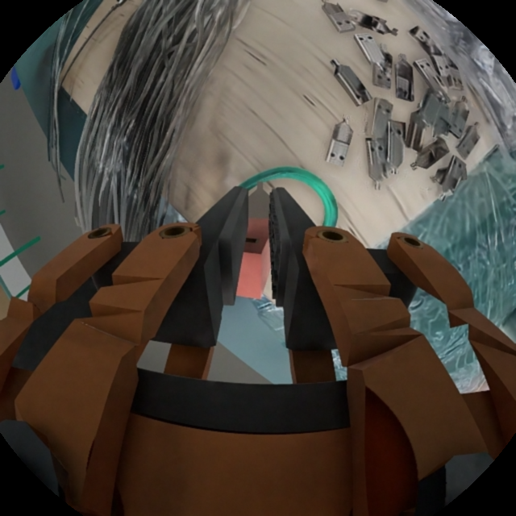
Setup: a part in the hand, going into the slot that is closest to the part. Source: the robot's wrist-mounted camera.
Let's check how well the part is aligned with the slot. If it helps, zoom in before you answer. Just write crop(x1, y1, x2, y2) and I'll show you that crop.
crop(200, 160, 310, 270)
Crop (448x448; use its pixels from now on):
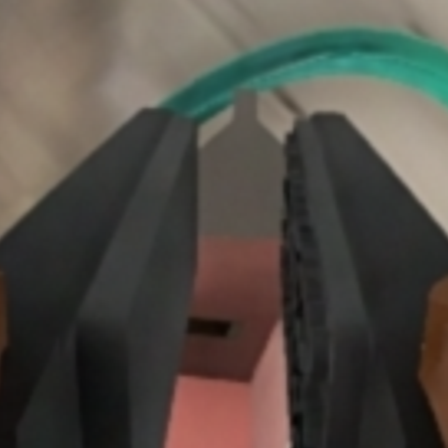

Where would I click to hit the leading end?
[238, 237]

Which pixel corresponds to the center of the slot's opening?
[180, 324]

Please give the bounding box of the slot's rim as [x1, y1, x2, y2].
[126, 312, 233, 337]

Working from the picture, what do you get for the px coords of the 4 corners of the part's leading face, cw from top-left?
[186, 236], [194, 236], [289, 239], [284, 240]

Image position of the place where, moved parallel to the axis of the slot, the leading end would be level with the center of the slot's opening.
[237, 322]

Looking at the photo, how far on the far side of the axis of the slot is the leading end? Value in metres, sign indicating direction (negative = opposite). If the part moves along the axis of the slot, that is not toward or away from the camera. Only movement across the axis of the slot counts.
0.0006

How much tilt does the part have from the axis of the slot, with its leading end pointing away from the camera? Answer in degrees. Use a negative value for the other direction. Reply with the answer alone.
-17

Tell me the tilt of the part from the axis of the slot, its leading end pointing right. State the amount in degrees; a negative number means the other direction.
-2

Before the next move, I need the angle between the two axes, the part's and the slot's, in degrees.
17°

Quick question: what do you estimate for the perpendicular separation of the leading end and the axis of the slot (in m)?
0.0074 m
